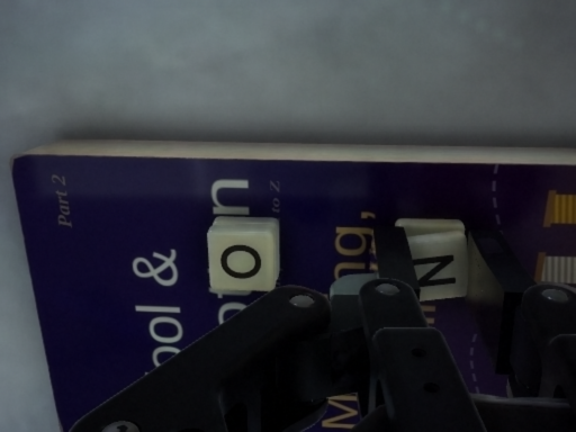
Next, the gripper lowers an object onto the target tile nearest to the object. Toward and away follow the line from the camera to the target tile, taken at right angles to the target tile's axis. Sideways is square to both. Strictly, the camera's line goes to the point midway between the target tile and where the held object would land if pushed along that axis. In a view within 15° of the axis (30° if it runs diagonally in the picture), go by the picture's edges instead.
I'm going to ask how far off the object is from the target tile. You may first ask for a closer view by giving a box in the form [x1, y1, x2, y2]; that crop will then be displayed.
[390, 190, 540, 340]
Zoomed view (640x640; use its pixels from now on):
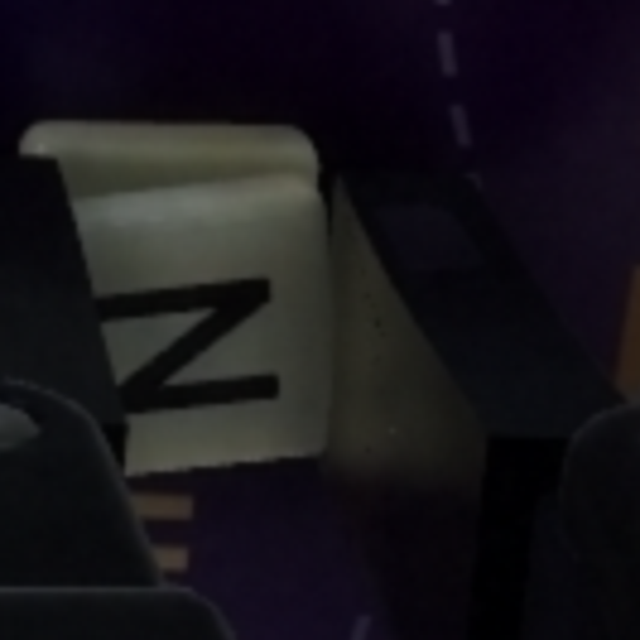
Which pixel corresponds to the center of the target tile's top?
[163, 278]
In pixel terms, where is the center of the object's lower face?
[178, 315]
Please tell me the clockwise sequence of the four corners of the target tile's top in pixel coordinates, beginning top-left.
[26, 142], [326, 148], [297, 410], [9, 403]
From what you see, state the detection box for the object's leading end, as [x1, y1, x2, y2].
[17, 166, 335, 456]
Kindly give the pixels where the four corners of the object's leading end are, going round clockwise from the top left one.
[17, 204], [315, 166], [335, 424], [49, 456]
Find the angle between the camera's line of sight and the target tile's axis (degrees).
27.0
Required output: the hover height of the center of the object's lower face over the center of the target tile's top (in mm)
1.0
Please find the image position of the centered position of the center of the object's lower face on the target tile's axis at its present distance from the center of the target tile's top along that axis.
[166, 285]
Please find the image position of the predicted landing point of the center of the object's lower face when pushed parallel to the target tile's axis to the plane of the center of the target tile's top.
[176, 309]
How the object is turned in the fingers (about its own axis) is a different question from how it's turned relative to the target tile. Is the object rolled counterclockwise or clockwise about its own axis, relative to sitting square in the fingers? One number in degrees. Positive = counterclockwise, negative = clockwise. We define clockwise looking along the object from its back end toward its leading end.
10.5
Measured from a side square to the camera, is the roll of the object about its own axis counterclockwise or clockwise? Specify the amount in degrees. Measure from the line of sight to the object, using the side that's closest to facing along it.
9.5° clockwise
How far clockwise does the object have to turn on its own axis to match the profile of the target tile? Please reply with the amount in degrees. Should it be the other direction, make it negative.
9.6
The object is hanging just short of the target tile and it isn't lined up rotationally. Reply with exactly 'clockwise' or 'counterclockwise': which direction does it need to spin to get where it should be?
clockwise
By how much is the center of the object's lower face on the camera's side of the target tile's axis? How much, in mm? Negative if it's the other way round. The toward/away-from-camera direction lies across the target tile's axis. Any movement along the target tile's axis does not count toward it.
-2.4
